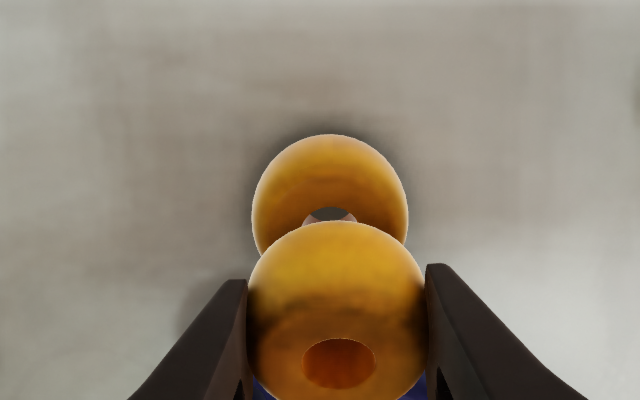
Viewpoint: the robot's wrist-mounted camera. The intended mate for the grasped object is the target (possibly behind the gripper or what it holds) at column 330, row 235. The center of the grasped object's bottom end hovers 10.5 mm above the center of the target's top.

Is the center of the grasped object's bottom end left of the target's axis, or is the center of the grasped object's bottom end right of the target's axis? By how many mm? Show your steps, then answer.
Leading end at (335, 278), target at (330, 235)
Gap along the axis ≈ 10.5 mm
Pushed straight on, it lands at (334, 250)
Its miss has a component of 3.4 px right
Scale that way ≈ 5.73 px/mm
Offset = 3.4 / 5.73 = 0.6 mm
So: Right, 0.6 mm
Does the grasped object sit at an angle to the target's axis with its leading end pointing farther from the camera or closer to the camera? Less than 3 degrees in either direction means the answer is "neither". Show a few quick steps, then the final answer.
If it were straight, the grasped object would be seen about 28° from end-on
It's seen about 42° from end-on
Its back end leans 42 - 28 = 14° farther from the camera, so its leading end points closer to the camera
So: Closer
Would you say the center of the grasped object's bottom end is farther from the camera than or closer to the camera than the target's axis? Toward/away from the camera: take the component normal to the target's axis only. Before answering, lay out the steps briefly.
Leading end at (335, 278), target at (330, 235)
Gap along the axis ≈ 10.5 mm
Pushed straight on, it lands at (334, 250)
Its miss has a component of 14.7 px farther from the camera
Scale that way ≈ 5.2 px/mm
Offset = 14.7 / 5.2 = 2.8 mm
So: Farther
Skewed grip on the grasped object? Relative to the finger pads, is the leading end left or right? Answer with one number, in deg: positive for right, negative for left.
0
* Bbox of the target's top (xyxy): [259, 168, 402, 298]
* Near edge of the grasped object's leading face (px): (333, 214)
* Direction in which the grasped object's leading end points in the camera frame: [-0.01, -0.59, 0.81]
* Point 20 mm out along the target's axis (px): (332, 291)
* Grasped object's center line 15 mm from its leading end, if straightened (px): (338, 326)
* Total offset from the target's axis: 2.9 mm
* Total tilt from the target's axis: 14 degrees
